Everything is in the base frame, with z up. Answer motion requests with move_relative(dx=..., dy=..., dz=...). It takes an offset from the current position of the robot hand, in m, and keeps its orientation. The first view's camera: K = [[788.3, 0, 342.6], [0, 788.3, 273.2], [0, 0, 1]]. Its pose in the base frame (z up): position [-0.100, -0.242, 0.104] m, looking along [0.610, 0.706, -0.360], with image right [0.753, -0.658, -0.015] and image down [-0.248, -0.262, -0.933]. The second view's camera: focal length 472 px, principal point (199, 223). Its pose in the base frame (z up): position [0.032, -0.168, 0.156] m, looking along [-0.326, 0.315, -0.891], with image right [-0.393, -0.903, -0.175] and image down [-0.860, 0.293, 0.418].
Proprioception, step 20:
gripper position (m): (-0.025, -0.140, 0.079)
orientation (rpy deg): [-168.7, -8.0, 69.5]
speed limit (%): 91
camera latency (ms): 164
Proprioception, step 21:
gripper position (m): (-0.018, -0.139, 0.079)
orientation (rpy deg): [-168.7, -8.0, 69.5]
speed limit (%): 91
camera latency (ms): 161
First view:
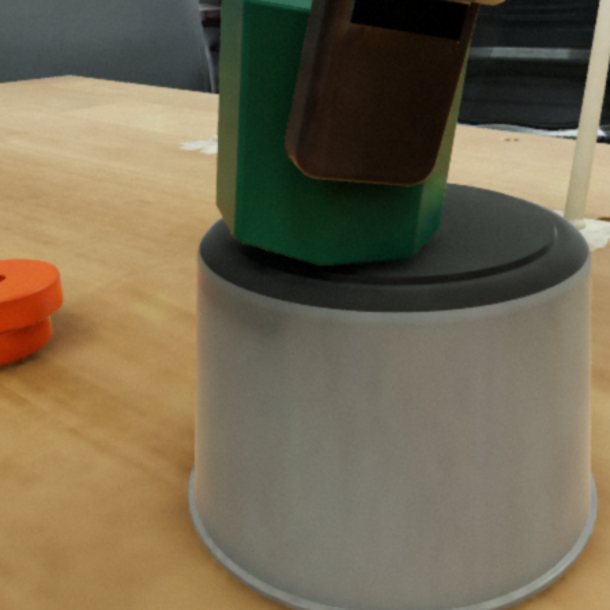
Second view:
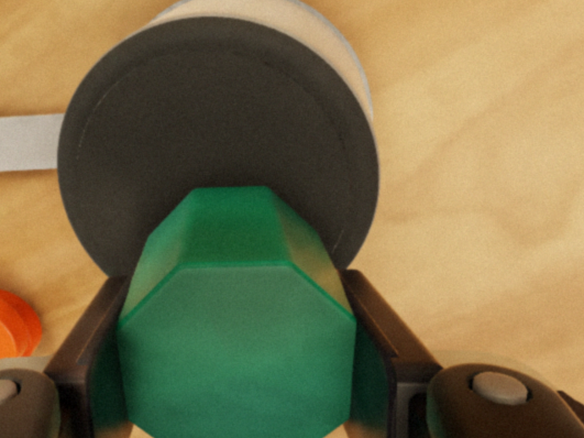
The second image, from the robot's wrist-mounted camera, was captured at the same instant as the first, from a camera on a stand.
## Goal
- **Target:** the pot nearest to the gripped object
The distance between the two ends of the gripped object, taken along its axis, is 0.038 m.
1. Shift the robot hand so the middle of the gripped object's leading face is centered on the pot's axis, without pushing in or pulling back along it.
move_relative(dx=0.016, dy=0.000, dz=0.000)
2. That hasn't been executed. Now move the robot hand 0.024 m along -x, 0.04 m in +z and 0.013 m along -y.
move_relative(dx=-0.024, dy=-0.013, dz=0.040)
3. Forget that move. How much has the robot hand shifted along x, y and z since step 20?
(0.007, 0.001, 0.000)
